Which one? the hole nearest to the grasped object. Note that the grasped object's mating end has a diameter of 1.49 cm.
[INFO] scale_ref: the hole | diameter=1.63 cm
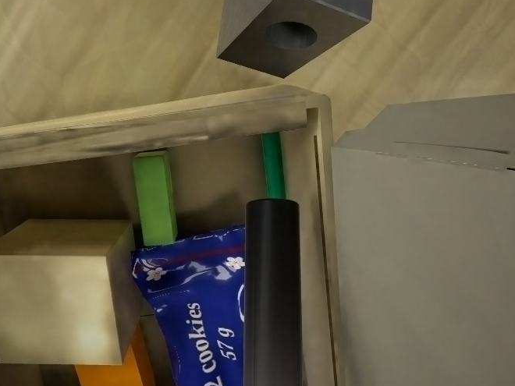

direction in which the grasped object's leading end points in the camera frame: [0.03, -0.96, 0.26]
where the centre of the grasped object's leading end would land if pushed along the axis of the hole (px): (291, 32)
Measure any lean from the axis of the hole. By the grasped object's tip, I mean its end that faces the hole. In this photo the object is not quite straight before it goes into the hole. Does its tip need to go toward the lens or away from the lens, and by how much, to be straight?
Toward the lens, 4.5°
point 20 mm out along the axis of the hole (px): (283, 97)
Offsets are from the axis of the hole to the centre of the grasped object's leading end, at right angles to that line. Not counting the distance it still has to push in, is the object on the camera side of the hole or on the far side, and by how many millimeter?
On the camera side, 2.0 mm.
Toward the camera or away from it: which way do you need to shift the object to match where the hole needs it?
Away
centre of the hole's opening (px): (290, 36)
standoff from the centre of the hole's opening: 52.2 mm
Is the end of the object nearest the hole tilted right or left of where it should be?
left
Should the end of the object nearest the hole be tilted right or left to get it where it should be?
right
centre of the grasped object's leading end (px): (272, 203)
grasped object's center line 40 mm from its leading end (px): (273, 357)
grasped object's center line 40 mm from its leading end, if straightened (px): (255, 353)
